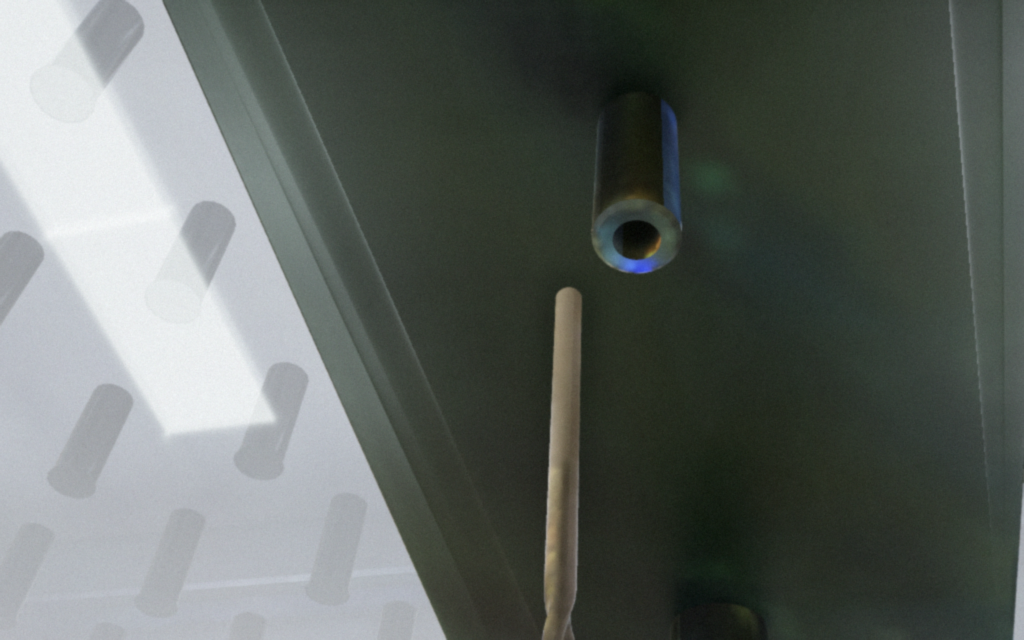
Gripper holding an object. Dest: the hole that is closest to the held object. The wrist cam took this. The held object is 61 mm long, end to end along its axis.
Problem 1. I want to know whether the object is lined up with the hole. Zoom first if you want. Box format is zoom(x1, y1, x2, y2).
zoom(340, 90, 780, 530)
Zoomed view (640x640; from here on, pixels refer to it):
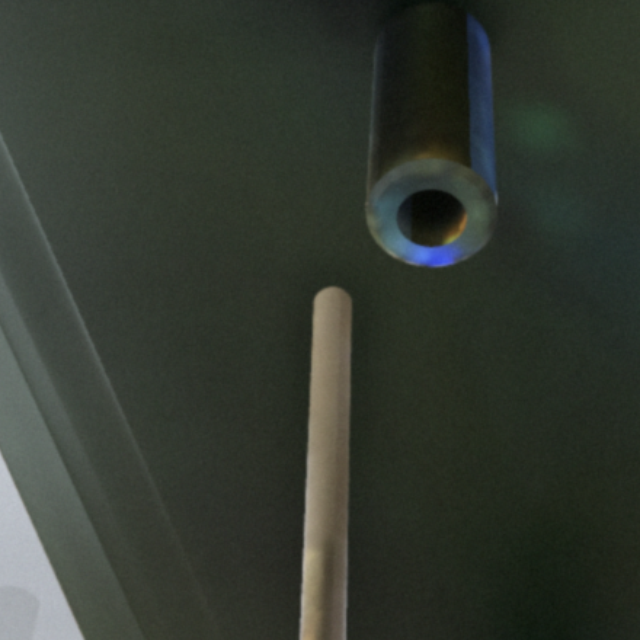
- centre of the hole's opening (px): (431, 218)
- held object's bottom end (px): (332, 298)
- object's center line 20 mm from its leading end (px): (324, 599)
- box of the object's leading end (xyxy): [314, 284, 351, 312]
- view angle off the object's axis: 42°
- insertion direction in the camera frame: [0.09, -0.64, 0.76]
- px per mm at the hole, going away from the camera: 15.7
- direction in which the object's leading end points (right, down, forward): [0.05, -0.69, 0.73]
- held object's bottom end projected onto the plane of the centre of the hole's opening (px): (333, 285)
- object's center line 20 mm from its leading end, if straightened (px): (311, 582)
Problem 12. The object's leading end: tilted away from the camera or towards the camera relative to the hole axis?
towards
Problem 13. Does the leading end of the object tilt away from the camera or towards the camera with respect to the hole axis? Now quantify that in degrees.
towards, 3°
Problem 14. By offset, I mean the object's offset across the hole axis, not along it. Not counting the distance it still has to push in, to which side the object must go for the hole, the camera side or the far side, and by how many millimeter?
To the camera side, 4.7 mm.
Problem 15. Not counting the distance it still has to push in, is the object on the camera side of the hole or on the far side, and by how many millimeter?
On the far side, 4.7 mm.
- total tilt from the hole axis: 4°
